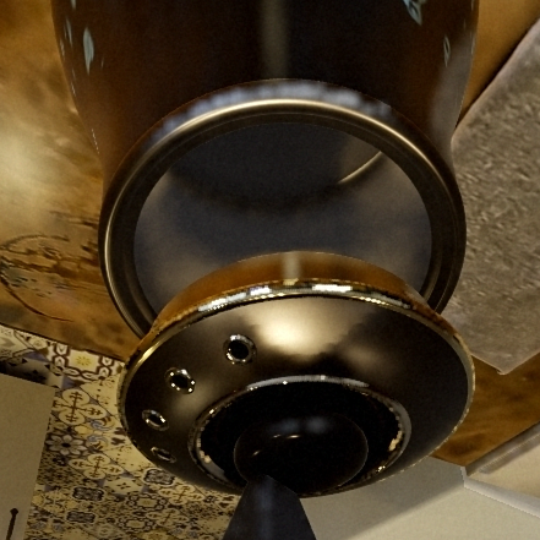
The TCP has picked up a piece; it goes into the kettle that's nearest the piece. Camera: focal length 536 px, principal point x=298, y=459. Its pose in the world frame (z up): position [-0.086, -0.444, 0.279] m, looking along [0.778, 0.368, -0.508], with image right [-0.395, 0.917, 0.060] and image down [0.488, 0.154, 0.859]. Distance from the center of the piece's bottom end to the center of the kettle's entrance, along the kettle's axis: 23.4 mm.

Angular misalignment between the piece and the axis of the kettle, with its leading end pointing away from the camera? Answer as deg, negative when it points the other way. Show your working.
If it were straight, the piece would be seen about 50° from end-on
It's seen about 51° from end-on
Its back end leans 51 - 50 = 1° further from the camera, so its leading end points nearer to the camera
Answer: -1
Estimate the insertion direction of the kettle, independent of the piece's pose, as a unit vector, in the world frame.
[0.00, 0.00, -1.00]
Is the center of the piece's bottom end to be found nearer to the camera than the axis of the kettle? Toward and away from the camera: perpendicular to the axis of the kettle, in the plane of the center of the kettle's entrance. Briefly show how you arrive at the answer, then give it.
Leading end at x=293, y=370, kettle at x=285, y=286
Gap along the axis ≈ 23.4 mm
Pushed straight in, it lands at x=289, y=301
Its miss has a component of 15.3 px further from the camera
Scale that way ≈ 2.96 px/mm
Offset = 15.3 / 2.96 = 5.2 mm
Answer: No
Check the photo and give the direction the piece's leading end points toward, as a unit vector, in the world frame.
[0.00, -0.01, -1.00]
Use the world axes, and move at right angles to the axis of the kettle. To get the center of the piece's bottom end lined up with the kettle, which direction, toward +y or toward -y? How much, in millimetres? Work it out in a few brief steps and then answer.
Move to the right ≈ -0.6 mm, along [-0.43, 0.90, 0.00]
Move further from the camera ≈ -5.2 mm, along [0.90, 0.43, 0.00]
y: -0.6 × 0.9 + -5.2 × 0.43 = -2.8 mm
Answer: -y, 2.8 mm
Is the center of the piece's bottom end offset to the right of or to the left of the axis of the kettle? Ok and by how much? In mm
Right, 0.6 mm
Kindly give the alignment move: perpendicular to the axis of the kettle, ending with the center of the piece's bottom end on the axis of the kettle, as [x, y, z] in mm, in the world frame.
[-4.4, -2.7, 0.0]
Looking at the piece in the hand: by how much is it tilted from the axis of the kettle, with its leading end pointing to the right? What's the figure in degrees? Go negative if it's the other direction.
-1
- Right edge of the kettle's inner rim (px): x=449, y=275
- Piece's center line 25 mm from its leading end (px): x=301, y=458
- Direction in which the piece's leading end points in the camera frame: [-0.07, -0.86, 0.50]
